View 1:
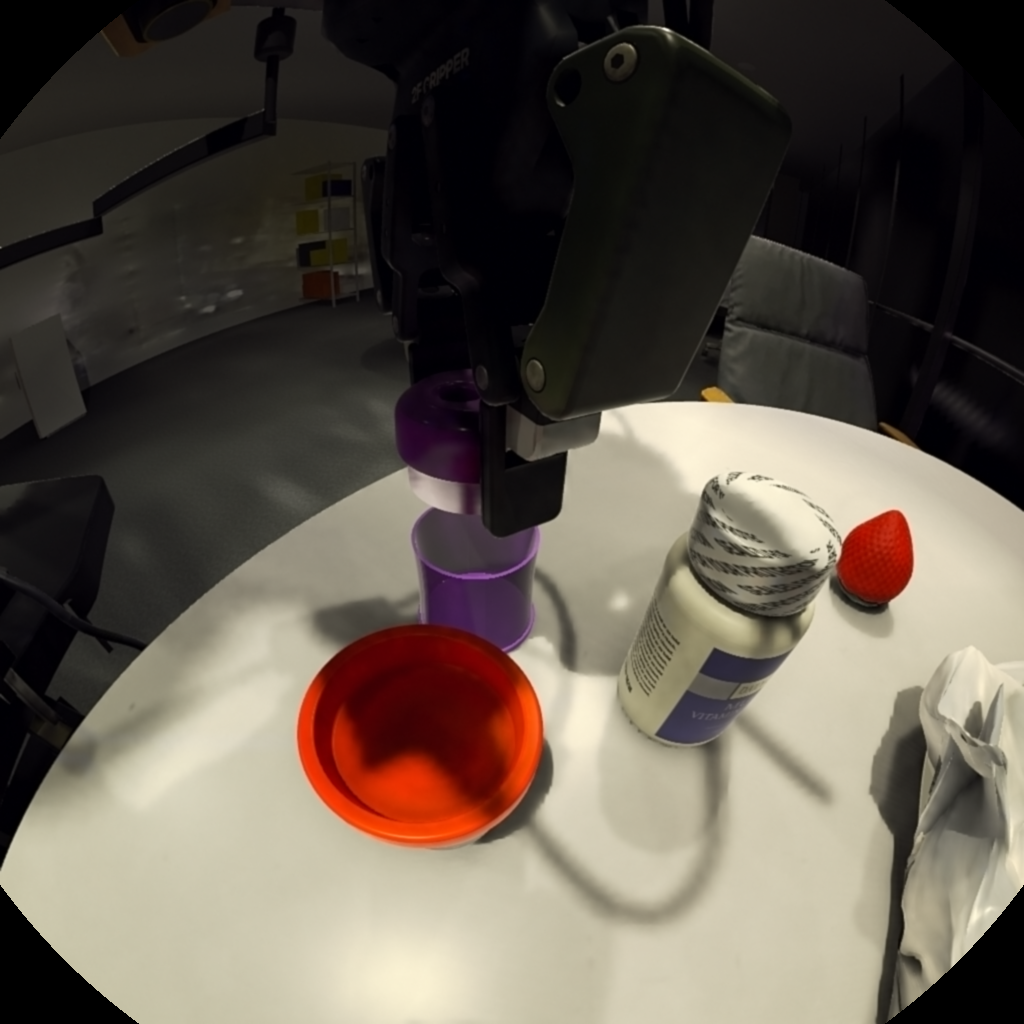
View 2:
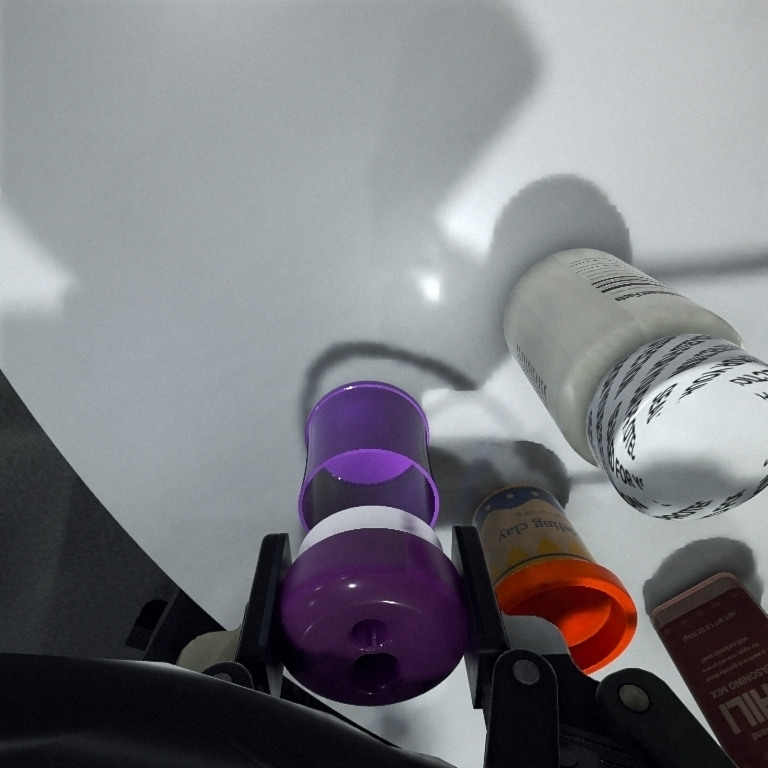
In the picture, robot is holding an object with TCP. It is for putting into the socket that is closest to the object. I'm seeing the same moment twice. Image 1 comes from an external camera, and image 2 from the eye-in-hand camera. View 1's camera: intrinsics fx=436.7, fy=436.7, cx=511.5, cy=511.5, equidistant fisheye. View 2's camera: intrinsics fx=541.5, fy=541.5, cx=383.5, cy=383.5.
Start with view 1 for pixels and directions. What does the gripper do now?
It's lined up and straight, so slide it straight in.
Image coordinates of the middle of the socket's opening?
[475, 532]
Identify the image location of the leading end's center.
[474, 475]
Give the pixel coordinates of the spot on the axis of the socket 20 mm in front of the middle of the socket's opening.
[475, 483]
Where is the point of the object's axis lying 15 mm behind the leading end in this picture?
[475, 431]
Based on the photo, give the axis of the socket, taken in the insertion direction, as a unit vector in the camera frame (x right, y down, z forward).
[-0.05, 0.80, 0.60]
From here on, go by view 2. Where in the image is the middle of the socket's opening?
[369, 507]
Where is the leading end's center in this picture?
[371, 564]
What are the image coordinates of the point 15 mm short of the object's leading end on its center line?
[372, 609]
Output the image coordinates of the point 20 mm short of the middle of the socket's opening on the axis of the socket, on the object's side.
[370, 555]
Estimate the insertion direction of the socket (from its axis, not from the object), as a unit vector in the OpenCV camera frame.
[-0.04, -0.45, 0.89]
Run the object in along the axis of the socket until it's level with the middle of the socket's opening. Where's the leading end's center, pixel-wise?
[369, 509]
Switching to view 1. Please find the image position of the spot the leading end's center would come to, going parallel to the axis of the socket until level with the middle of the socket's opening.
[474, 533]
